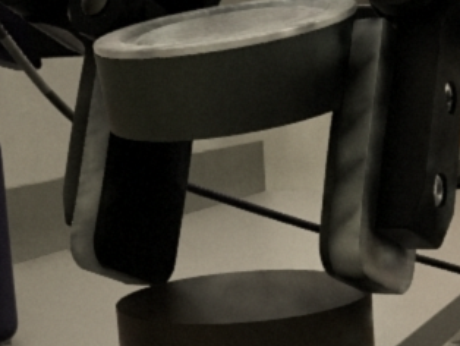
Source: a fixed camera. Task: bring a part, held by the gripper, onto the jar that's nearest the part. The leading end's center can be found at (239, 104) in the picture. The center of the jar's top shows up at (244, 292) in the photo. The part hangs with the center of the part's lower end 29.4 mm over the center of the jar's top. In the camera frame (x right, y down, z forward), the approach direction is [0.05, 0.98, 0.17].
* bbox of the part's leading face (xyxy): [110, 73, 367, 141]
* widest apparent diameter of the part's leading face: 261 px
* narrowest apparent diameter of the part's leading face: 54 px
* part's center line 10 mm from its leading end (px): (228, 40)
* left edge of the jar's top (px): (114, 300)
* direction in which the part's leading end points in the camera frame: [0.15, 0.93, 0.34]
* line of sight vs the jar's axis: 79°
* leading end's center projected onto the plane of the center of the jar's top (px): (250, 289)
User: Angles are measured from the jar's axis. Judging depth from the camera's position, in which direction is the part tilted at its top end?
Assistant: Toward the camera's position
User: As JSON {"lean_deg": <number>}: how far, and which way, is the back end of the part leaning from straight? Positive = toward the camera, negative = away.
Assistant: {"lean_deg": 10}
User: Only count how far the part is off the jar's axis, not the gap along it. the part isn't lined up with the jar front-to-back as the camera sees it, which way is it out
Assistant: back, away from the camera
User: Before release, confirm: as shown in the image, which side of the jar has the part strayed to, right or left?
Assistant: Right
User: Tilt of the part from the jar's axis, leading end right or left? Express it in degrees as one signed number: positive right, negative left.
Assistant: 6
